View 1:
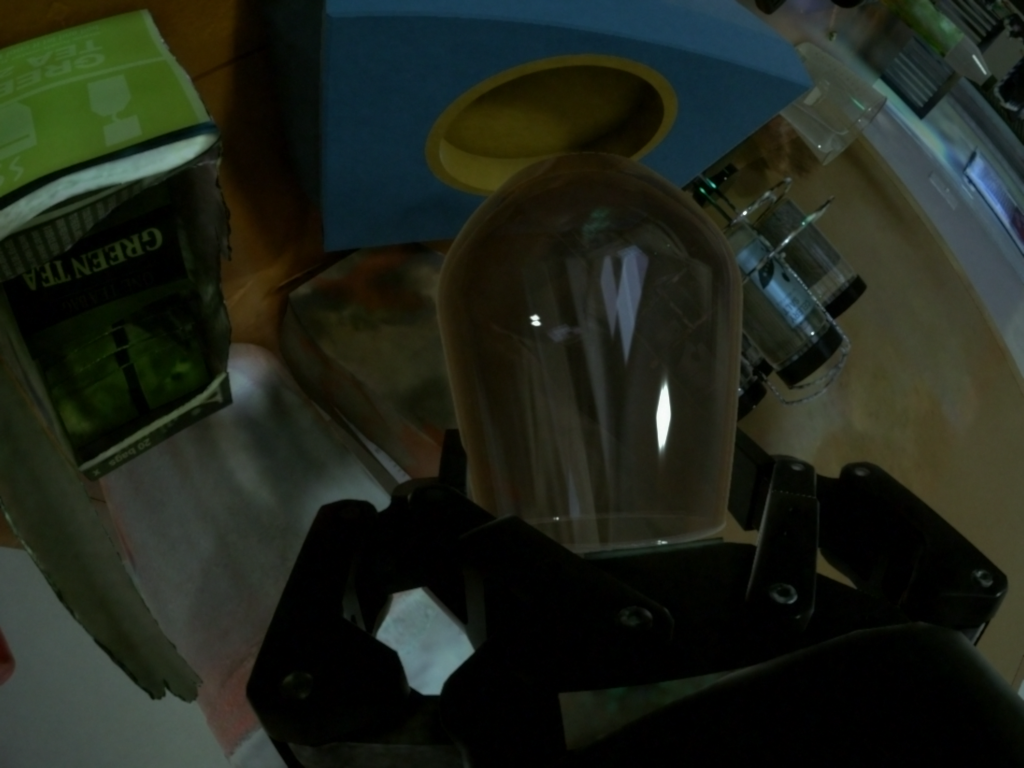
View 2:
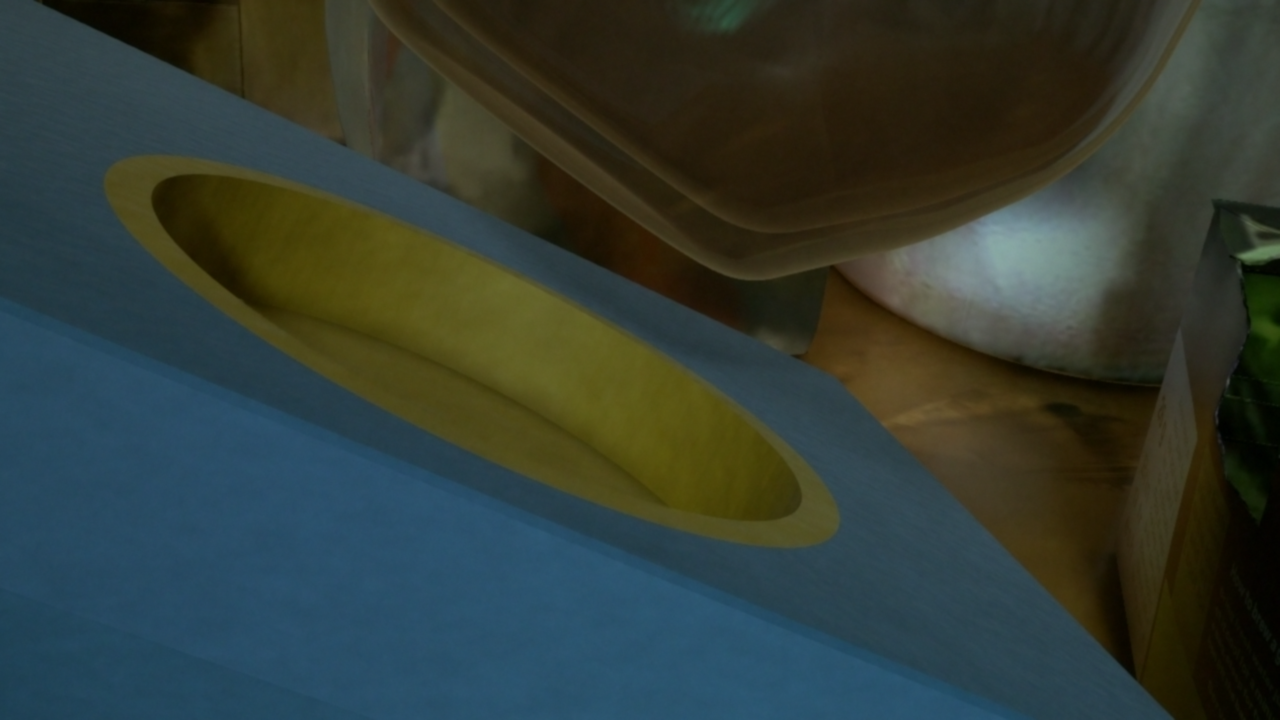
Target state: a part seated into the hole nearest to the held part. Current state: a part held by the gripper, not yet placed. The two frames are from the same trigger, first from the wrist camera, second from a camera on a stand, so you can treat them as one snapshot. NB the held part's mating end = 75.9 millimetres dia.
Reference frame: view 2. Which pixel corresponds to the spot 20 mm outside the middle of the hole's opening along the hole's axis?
x=571, y=176
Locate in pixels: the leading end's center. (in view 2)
x=555, y=147
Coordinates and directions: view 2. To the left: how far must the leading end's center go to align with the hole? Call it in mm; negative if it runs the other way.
-3.0
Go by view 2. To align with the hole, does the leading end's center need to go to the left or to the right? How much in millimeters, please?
3.0 mm right
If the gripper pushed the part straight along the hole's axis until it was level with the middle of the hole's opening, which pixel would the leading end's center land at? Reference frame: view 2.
x=468, y=324
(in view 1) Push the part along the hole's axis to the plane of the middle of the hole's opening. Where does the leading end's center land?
x=563, y=137
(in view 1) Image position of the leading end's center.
x=579, y=192
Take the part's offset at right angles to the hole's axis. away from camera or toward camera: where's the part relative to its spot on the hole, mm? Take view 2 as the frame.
toward camera, 1.4 mm
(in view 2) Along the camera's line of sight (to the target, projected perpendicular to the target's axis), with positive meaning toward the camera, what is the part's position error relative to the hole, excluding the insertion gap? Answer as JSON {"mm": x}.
{"mm": 1.4}
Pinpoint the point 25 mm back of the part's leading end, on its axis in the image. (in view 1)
x=586, y=260
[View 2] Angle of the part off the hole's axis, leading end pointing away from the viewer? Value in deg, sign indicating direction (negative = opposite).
-1
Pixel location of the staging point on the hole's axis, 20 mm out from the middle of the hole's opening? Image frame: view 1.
x=568, y=187
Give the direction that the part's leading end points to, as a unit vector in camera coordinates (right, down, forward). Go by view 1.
[-0.04, -0.99, 0.15]
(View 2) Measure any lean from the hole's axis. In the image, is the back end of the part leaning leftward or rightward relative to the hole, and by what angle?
Rightward, 10°
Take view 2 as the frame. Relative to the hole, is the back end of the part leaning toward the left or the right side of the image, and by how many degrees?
Toward the right side, 10 degrees
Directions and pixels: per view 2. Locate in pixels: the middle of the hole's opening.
x=493, y=334
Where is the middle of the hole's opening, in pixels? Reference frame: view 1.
x=554, y=138
